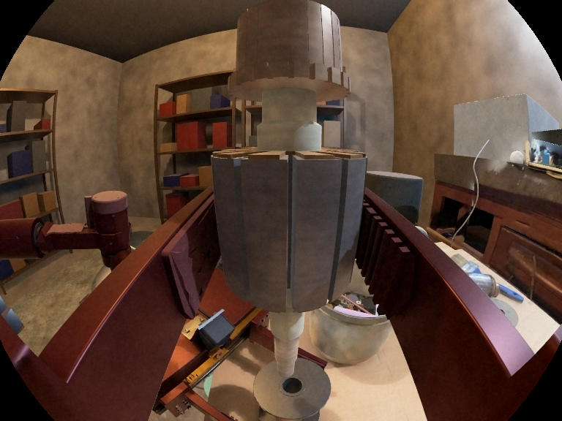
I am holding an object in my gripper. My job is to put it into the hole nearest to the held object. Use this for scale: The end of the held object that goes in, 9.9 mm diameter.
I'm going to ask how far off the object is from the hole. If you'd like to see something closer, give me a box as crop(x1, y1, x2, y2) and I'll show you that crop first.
crop(240, 320, 340, 420)
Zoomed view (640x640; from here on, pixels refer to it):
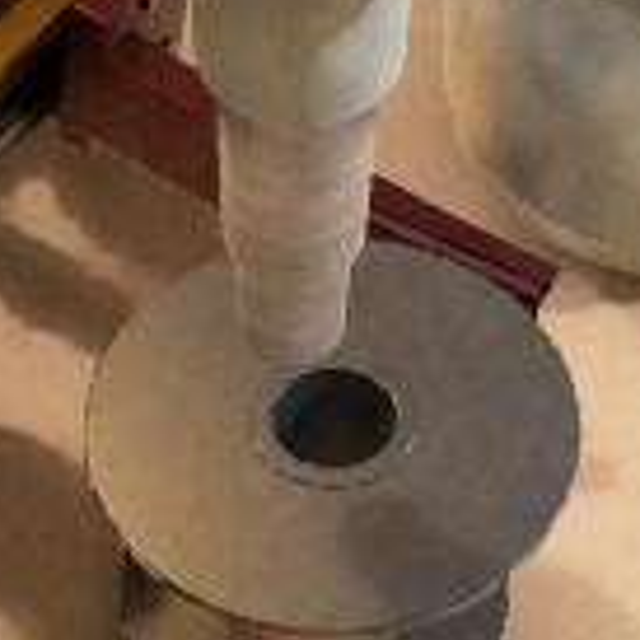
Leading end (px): (291, 326)
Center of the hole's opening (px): (334, 417)
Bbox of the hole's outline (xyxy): [271, 369, 396, 467]
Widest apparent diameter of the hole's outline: 125 px
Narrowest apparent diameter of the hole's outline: 98 px
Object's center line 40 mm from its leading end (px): (297, 88)
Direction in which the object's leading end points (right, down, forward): [0.00, 0.94, 0.33]
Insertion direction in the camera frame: [0.00, 0.96, 0.27]
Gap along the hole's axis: 0.0295 m
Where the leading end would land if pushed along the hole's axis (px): (286, 452)
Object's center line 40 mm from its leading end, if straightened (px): (301, 62)
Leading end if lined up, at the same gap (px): (346, 287)

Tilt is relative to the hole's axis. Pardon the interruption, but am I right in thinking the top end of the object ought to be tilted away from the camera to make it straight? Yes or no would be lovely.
Yes

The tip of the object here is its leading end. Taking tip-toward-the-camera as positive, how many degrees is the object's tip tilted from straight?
-4 degrees

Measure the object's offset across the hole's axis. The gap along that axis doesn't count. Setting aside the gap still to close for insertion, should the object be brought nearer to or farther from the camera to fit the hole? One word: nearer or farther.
farther

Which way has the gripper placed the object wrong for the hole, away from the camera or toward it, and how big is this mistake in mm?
Toward the camera, 5.1 mm.
